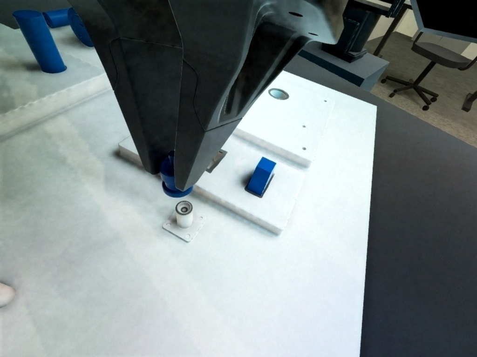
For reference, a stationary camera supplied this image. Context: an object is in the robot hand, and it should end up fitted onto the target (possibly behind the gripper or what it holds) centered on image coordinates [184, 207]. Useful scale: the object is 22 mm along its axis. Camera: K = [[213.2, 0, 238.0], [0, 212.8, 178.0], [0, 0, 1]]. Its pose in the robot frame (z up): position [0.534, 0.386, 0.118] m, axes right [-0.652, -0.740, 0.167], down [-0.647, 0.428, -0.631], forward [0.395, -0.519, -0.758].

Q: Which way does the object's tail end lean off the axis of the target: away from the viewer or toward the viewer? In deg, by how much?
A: away, 3°

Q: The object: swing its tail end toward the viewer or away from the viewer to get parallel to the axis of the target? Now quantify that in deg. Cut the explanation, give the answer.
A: toward, 3°

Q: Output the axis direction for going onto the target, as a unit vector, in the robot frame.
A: [0.00, 0.00, -1.00]

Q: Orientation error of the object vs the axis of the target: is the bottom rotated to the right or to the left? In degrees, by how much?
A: right, 3°

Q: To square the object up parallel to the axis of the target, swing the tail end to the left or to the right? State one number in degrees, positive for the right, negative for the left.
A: 3

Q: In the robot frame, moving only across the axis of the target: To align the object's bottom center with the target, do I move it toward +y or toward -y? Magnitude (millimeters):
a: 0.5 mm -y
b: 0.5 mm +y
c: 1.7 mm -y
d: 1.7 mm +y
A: d

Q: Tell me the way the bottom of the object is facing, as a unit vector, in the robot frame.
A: [-0.08, -0.02, -1.00]

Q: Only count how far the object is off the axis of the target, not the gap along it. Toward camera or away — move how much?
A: 7.3 mm toward the camera.

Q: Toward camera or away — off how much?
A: 7.3 mm away from the camera.

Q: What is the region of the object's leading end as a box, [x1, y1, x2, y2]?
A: [162, 175, 193, 198]

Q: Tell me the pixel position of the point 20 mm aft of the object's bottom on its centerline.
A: (173, 156)

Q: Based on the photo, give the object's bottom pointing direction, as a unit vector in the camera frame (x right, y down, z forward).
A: [-0.10, 0.67, 0.74]

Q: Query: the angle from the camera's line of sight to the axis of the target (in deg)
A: 32°

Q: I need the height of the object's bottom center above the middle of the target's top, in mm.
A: 8.0 mm

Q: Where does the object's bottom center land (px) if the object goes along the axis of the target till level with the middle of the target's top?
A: (179, 195)

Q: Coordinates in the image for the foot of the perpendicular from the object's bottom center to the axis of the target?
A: (183, 198)

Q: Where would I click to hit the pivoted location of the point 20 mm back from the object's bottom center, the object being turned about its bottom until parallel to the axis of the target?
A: (176, 157)
